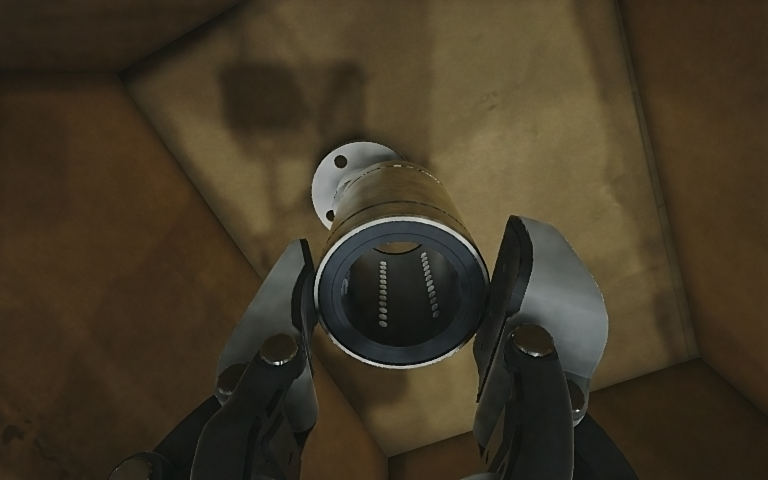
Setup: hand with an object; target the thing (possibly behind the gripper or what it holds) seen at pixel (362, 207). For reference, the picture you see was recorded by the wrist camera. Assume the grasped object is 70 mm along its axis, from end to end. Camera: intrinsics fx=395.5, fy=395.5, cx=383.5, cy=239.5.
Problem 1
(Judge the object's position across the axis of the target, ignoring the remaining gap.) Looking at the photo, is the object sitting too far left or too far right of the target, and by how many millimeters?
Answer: Too far right, 15.2 mm
